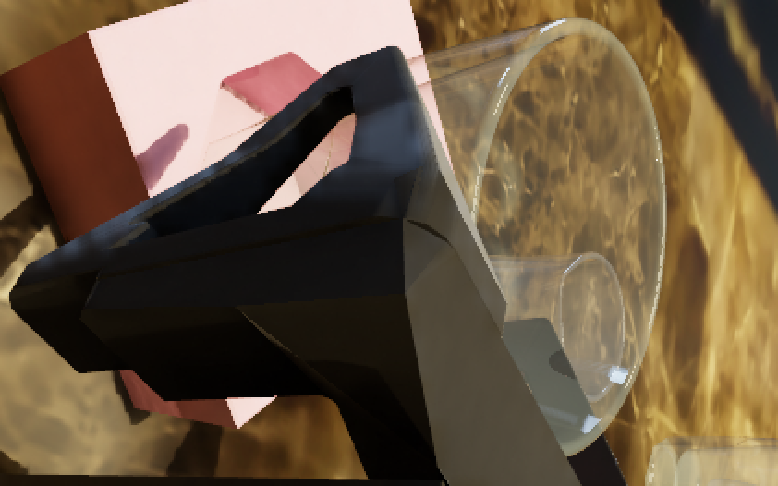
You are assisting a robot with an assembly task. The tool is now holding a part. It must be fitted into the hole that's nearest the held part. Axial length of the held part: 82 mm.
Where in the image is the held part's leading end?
x=269, y=234

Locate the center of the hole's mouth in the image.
x=297, y=186

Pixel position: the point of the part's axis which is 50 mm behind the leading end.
x=435, y=238

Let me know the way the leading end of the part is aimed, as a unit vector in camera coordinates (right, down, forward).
[-0.65, -0.07, 0.76]

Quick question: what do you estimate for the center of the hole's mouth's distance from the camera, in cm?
21.4 cm

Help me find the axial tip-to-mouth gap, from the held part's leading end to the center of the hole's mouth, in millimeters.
3 mm

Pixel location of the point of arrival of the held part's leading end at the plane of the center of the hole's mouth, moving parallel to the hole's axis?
x=261, y=235

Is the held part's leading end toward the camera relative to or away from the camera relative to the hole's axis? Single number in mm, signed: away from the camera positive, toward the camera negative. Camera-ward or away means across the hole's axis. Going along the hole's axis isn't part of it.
-16

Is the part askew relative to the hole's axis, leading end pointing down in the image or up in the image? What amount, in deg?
up, 4°

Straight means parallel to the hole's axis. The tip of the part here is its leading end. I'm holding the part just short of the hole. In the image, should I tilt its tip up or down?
Down

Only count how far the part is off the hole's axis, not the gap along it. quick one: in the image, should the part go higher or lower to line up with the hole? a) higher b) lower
a

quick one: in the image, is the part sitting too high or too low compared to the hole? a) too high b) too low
b
